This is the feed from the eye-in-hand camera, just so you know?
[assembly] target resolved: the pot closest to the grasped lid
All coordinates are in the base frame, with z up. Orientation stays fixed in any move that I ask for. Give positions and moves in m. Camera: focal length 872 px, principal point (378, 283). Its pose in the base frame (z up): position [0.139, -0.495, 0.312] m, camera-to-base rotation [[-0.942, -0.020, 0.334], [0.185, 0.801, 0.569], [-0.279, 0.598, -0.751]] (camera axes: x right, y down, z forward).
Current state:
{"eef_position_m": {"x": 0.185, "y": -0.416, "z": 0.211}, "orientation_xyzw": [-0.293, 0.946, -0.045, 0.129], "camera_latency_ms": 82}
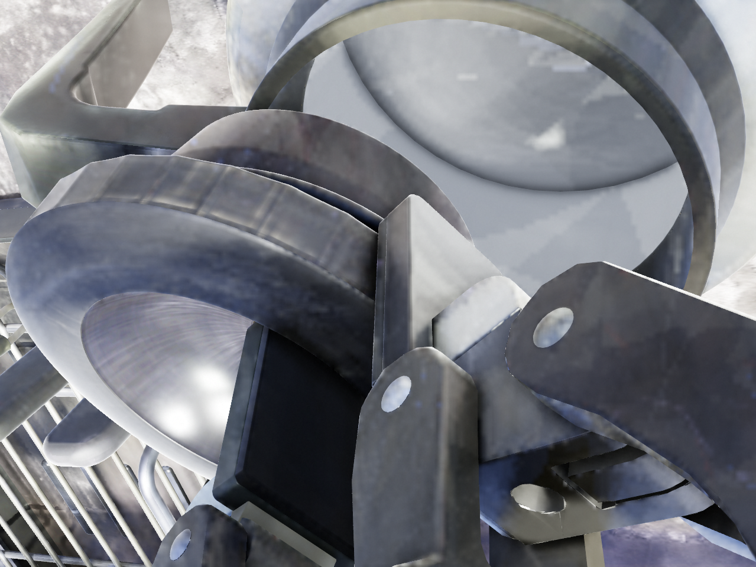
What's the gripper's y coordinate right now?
-0.416 m
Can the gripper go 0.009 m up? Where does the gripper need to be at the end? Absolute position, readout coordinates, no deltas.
{"x": 0.185, "y": -0.416, "z": 0.220}
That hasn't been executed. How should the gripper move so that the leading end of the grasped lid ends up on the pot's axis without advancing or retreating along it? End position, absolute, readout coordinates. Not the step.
{"x": 0.161, "y": -0.409, "z": 0.211}
